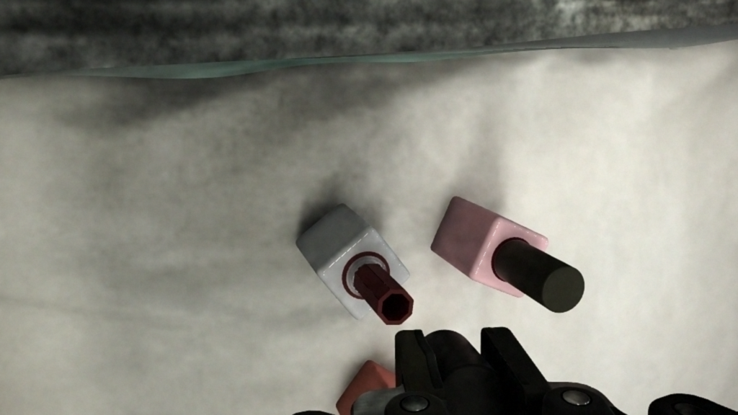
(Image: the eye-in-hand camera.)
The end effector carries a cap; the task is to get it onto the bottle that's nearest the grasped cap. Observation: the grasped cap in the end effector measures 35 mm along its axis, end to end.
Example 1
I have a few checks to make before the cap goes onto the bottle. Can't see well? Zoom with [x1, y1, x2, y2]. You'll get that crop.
[350, 135, 630, 415]
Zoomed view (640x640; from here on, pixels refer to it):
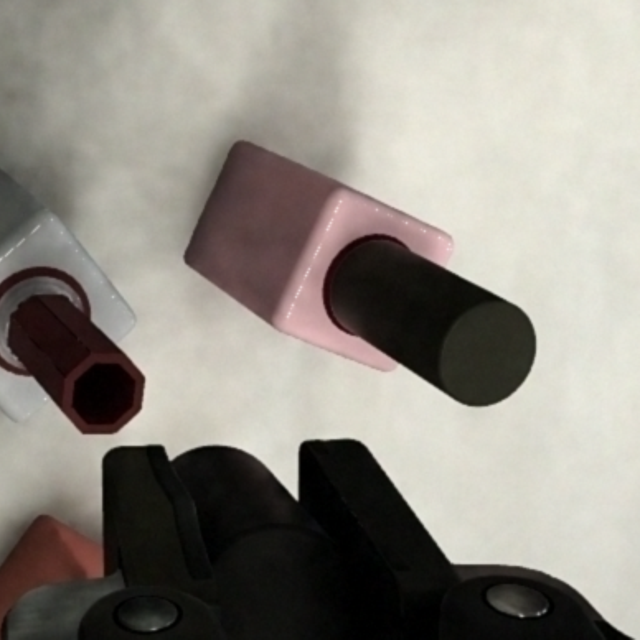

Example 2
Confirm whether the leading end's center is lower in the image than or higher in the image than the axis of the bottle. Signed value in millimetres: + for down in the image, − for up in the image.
2

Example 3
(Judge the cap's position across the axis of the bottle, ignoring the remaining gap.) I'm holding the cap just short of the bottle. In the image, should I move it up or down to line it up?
up
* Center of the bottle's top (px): (103, 393)
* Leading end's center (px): (213, 515)
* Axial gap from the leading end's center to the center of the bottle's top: 37 mm
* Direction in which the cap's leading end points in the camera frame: [-0.06, -0.04, 1.00]
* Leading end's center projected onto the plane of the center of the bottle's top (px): (109, 403)
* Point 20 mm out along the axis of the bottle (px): (155, 449)

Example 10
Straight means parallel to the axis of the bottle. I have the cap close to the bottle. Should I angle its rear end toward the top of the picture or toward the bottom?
Bottom

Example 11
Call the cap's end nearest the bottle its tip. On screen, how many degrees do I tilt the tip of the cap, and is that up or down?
11°, up
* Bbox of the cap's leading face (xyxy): [143, 444, 284, 585]

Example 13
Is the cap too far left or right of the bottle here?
right
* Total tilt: 17 degrees
